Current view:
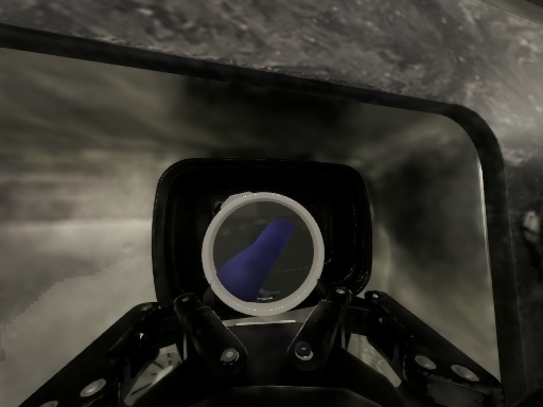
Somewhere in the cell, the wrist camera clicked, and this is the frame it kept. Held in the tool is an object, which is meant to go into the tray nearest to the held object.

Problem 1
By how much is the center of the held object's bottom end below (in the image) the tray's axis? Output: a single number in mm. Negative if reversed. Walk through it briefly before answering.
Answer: Leading end at (261, 253), tray at (278, 233)
Gap along the axis ≈ 32.8 mm
Pushed straight in, it lands at (255, 246)
Its miss has a component of 11.3 px down in the image
Scale that way ≈ 1.02 px/mm
Offset = 11.3 / 1.02 = 11.1 mm
Answer: +11.1

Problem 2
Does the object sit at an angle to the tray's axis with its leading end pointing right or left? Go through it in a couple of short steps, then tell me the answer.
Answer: Leading end at (261, 253)
10 mm back along its center line: (261, 256)
If it were straight, that would be at (264, 256)
The difference has a component of 2.6 px left
At about 1.34 px/mm, that's 2.6 / 1.34 = 1.9 mm
Its tail end leans asin(1.9 / 10) = 11° that way, so its leading end points right
Answer: Right

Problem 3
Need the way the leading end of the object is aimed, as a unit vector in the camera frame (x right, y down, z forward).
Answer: [-0.04, 0.05, 1.00]
